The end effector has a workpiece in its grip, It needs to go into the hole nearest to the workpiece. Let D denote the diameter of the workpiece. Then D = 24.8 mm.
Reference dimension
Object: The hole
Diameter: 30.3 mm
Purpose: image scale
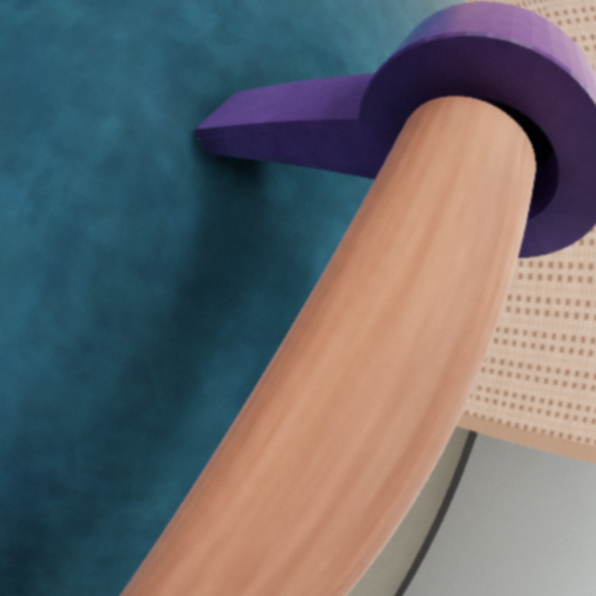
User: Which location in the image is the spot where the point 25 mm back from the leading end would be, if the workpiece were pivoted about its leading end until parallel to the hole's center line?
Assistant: (433, 252)
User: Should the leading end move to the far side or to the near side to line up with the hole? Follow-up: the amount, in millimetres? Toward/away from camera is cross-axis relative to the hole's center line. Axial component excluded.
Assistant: 5 mm to the far side
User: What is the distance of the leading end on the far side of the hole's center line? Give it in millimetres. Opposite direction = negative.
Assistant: -5
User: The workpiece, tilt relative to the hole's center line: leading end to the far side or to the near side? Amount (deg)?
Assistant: 6° to the near side
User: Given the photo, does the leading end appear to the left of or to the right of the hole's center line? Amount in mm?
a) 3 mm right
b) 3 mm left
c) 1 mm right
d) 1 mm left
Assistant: b
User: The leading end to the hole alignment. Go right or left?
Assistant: right
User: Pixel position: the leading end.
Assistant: (470, 147)
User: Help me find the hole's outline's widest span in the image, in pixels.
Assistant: 156
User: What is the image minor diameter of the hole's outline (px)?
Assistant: 120
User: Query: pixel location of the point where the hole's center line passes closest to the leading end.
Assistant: (481, 172)
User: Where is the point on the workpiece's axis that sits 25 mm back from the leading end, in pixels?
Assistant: (428, 261)
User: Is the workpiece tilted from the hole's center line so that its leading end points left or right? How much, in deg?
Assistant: 1° right
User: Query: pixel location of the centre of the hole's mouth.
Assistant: (482, 168)
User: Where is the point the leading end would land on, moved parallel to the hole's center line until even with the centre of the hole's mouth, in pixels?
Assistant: (471, 144)
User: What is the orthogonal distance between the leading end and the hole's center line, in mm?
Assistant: 6
